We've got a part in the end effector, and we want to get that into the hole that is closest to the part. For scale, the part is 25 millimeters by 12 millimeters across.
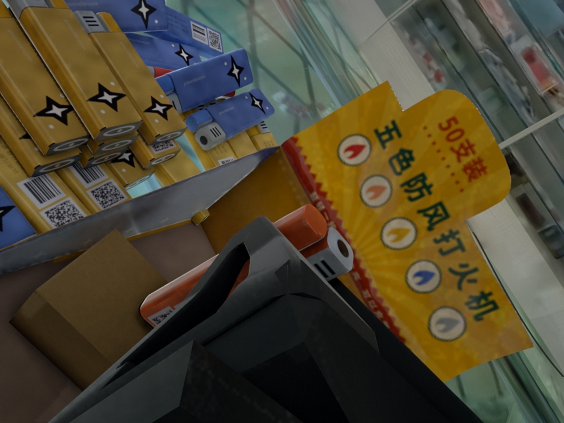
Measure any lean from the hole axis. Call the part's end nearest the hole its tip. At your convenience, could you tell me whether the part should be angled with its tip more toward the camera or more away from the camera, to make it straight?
Away

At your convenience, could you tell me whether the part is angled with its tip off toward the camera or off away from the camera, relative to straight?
Toward

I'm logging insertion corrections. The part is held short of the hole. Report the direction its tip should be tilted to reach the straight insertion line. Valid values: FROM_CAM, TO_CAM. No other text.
FROM_CAM

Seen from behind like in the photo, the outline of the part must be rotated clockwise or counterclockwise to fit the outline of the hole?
clockwise

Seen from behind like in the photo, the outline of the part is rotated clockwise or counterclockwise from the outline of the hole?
counterclockwise

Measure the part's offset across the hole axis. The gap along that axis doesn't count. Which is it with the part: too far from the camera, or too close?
Too close to the camera, 3 mm.

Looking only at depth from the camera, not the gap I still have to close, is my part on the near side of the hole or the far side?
It's on the near side.

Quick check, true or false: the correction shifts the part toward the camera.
False
